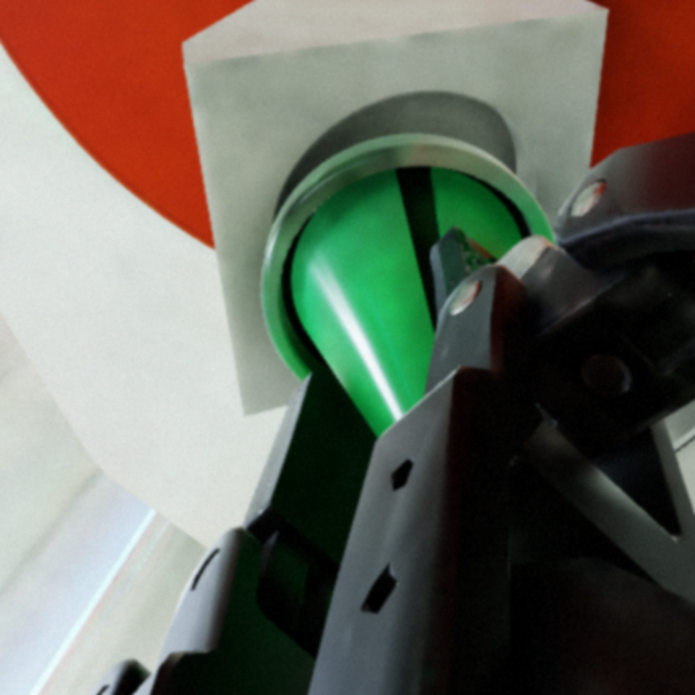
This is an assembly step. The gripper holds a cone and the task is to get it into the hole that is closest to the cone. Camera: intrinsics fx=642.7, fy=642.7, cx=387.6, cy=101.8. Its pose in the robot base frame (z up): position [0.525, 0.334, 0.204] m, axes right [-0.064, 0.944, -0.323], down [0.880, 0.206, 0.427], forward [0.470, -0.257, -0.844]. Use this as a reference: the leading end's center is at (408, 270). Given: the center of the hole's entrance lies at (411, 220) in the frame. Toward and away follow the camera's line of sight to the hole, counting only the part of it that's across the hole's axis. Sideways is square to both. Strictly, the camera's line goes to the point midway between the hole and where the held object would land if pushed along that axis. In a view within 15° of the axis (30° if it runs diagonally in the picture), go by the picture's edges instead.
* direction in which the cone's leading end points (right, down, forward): [-0.10, -0.22, 0.97]
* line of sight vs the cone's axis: 29°
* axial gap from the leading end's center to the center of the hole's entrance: 10 mm
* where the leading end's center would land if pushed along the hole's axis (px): (396, 247)
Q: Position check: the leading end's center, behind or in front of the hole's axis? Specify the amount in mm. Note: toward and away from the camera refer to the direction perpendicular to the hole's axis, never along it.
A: 5 mm behind
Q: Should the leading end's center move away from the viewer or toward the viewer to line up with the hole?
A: toward
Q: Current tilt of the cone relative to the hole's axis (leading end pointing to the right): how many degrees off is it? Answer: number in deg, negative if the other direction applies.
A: 6
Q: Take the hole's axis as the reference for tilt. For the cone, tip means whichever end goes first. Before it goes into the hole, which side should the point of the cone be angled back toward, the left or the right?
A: It should be angled back toward the left.
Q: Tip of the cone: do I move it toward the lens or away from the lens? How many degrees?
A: Toward the lens, 15°
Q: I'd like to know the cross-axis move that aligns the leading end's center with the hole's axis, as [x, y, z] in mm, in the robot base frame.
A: [-7.7, 2.7, -2.8]
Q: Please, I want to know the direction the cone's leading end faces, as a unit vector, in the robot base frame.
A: [0.26, -0.39, -0.88]
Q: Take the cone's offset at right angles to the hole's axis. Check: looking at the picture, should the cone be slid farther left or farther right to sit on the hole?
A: Farther right
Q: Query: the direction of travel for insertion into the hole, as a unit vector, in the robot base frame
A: [0.09, -0.59, -0.80]
